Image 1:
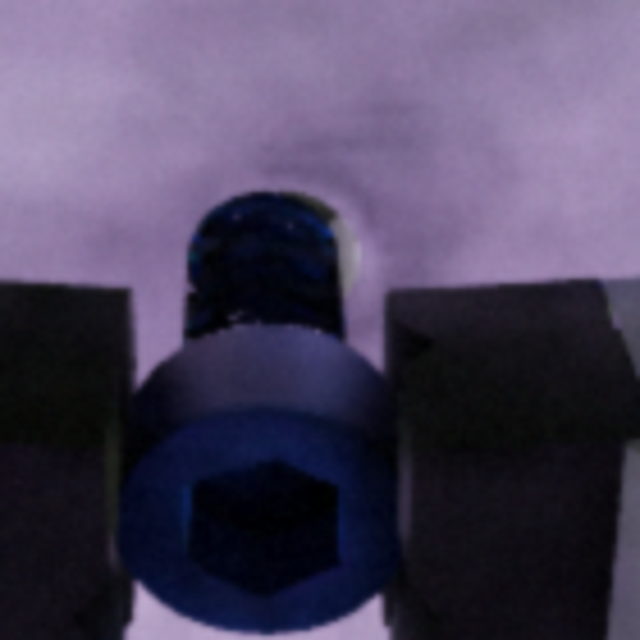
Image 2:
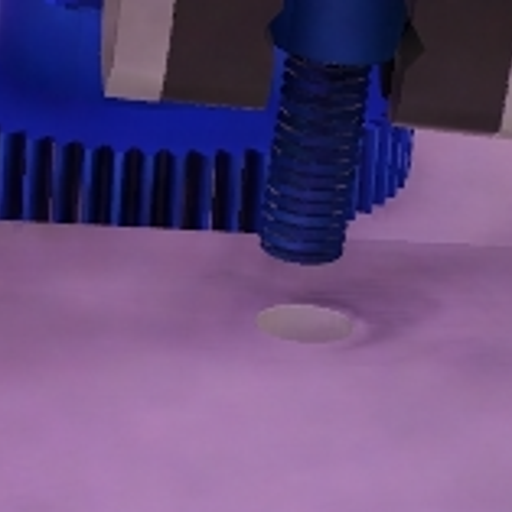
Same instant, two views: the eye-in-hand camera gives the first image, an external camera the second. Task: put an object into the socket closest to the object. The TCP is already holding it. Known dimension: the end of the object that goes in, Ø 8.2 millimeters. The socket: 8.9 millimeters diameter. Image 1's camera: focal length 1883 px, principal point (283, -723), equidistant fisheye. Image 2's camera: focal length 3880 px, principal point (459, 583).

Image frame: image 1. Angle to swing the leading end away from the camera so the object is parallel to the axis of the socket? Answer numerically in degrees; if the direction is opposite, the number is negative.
0.8

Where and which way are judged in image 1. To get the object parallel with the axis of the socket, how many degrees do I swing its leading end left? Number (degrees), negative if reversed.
-3.2

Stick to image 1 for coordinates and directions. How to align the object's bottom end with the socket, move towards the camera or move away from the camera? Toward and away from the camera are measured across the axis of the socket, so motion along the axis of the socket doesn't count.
away

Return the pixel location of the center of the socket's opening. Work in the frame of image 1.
(281, 259)

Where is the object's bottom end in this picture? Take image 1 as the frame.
(263, 251)

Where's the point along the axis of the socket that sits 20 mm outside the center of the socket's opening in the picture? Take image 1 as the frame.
(260, 430)

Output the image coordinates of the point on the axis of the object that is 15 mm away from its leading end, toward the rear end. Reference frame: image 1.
(261, 387)

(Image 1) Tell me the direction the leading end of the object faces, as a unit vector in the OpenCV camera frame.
[0.00, 0.05, 1.00]

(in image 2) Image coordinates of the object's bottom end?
(299, 247)

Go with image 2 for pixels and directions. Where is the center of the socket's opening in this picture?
(305, 322)

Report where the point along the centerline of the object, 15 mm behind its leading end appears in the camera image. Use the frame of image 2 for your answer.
(321, 97)

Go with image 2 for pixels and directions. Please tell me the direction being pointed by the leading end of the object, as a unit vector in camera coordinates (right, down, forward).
[-0.15, 0.88, 0.44]

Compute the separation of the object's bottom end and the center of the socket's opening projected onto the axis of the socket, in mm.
6.1

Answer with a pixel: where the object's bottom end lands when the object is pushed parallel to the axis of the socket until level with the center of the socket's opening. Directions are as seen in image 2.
(294, 308)

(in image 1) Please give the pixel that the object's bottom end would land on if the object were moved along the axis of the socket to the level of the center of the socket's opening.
(269, 207)
